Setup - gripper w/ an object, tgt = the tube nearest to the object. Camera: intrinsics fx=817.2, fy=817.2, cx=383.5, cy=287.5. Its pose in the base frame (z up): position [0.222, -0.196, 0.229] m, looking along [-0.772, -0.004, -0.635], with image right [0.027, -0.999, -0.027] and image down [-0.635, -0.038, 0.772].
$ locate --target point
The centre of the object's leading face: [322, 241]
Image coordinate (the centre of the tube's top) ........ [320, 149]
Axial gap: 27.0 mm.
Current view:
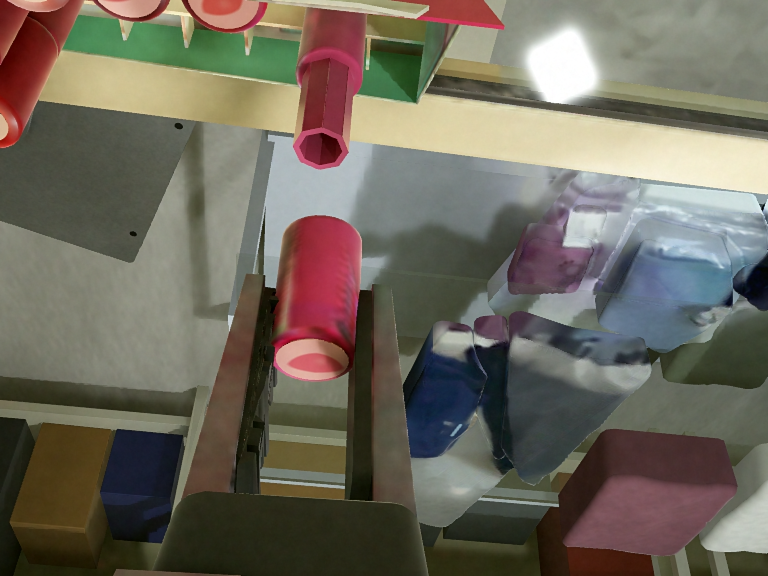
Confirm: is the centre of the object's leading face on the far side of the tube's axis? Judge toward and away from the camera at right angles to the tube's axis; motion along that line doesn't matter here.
Yes

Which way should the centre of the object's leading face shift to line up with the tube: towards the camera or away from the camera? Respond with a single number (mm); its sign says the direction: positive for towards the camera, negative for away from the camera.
1.7

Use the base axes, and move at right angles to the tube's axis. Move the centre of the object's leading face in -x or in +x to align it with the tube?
+x

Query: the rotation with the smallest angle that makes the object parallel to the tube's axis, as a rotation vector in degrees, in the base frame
[-1, 1, 0]

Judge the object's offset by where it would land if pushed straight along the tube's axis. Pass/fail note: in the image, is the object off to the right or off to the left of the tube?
Off to the right

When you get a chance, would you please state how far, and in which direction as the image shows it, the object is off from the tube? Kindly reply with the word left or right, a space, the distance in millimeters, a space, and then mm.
right 2.5 mm

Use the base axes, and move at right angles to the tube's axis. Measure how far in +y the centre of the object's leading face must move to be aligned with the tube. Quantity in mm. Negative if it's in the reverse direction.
2.3

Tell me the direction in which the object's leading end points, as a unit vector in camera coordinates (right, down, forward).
[0.02, -0.78, 0.62]

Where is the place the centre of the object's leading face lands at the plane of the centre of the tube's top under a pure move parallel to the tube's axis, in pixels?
[330, 156]

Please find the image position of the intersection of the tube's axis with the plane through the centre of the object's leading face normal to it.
[311, 234]

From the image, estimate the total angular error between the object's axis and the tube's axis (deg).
1°
